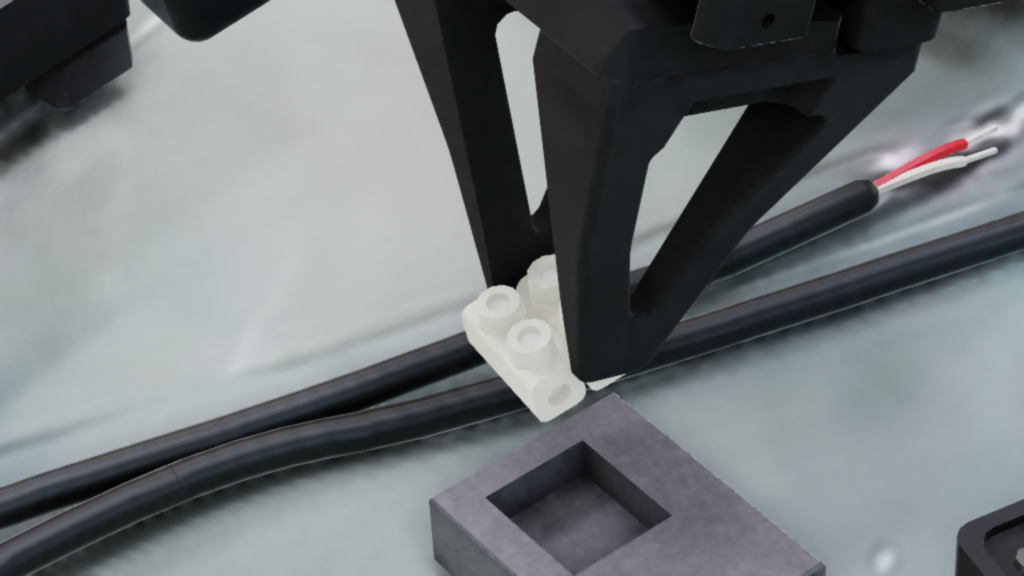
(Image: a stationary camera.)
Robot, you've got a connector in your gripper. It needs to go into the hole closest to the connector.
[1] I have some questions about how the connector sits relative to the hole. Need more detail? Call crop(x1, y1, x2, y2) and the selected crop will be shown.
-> crop(340, 156, 760, 576)
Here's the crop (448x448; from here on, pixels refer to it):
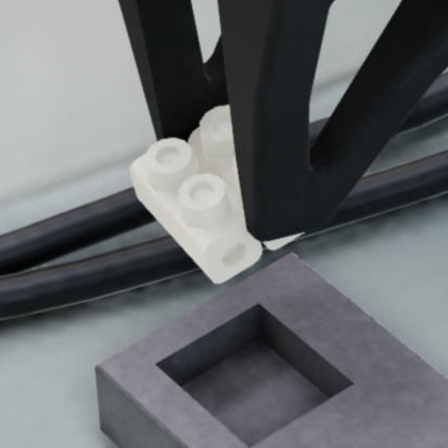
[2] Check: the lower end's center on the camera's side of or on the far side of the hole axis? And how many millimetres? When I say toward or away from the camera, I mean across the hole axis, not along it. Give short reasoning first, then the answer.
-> Lower end at (228, 214), hole at (254, 373)
Gap along the axis ≈ 18.8 mm
Pushed straight in, it lands at (232, 296)
Its miss has a component of 78.6 px away from the camera
Scale that way ≈ 4.21 px/mm
Offset = 78.6 / 4.21 = 18.7 mm
Answer: far side, 18.7 mm
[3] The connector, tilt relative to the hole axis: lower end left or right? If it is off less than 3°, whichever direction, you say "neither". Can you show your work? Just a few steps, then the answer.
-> Lower end at (228, 214)
10 mm back along its center line: (217, 175)
If it were straight, that would be at (226, 169)
The difference has a component of 8.9 px left
At about 6.1 px/mm, that's 8.9 / 6.1 = 1.5 mm
Its rear end leans asin(1.5 / 10) = 9° that way, so its lower end points right
Answer: right
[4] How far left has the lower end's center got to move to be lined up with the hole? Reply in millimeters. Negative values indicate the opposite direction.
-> -3.0
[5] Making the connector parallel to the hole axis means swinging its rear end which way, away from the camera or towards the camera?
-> away
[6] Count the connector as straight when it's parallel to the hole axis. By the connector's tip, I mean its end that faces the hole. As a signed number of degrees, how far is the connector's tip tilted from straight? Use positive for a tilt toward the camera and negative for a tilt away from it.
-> -6°
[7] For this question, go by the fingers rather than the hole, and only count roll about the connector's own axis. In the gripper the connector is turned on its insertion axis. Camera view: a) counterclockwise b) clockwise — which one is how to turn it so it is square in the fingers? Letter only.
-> a
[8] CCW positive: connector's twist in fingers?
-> -4°
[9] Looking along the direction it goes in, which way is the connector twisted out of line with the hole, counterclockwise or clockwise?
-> It's twisted 7° clockwise out of line.
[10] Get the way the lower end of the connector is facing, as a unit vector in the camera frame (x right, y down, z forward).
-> [0.19, 0.66, 0.72]
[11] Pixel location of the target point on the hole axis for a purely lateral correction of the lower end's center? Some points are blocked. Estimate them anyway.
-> (250, 292)
